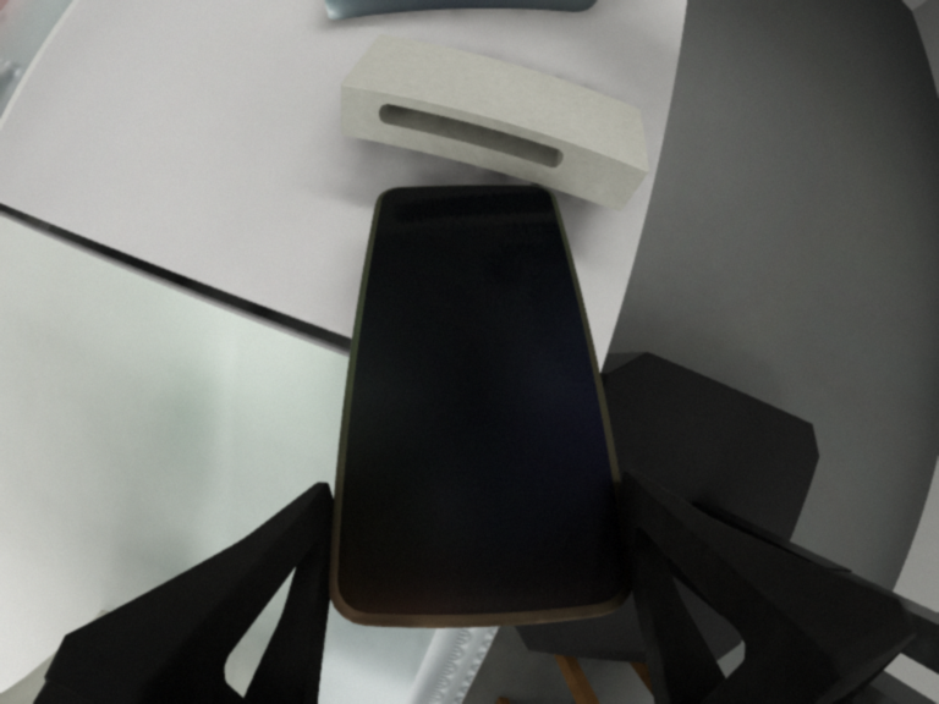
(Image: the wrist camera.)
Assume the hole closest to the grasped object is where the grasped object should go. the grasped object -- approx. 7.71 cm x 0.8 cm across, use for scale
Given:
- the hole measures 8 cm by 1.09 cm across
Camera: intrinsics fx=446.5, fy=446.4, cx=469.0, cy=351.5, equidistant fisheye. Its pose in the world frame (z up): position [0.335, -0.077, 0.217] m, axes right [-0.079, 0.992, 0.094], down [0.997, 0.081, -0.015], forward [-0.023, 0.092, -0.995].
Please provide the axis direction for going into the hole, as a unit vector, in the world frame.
[-0.91, 0.15, -0.39]

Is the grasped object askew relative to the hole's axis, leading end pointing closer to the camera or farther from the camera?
farther

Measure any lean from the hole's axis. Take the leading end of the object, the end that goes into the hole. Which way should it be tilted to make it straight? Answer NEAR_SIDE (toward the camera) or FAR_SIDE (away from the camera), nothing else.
NEAR_SIDE

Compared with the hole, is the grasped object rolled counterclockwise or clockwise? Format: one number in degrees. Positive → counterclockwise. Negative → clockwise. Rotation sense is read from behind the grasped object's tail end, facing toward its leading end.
11.7

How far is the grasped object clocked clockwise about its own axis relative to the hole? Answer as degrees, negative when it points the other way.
-11.7

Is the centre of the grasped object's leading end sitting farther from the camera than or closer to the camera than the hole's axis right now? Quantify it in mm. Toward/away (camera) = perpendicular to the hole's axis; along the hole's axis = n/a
21.9 mm farther

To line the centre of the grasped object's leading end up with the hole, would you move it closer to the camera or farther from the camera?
closer

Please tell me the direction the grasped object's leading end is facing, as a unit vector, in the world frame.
[-0.84, -0.05, -0.55]

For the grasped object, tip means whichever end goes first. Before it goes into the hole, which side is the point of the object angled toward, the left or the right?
It's angled toward the left.

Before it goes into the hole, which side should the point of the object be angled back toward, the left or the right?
It should be angled back toward the right.

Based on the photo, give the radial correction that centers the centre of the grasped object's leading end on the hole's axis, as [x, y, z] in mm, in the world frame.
[-9.1, -2.6, 20.3]

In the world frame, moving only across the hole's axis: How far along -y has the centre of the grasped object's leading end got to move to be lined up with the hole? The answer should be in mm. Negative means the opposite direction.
2.6

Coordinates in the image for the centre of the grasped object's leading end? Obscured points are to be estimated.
[466, 189]

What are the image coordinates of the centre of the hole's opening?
[471, 133]

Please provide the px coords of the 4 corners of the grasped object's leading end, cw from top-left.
[388, 185], [543, 183], [541, 195], [390, 197]

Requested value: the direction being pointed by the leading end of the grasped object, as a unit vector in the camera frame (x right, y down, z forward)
[-0.03, -0.83, 0.56]

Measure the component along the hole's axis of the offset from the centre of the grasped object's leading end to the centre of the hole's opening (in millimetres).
11.5

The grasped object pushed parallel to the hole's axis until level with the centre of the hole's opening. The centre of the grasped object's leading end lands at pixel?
[470, 172]

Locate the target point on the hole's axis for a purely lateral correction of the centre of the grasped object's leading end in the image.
[465, 150]
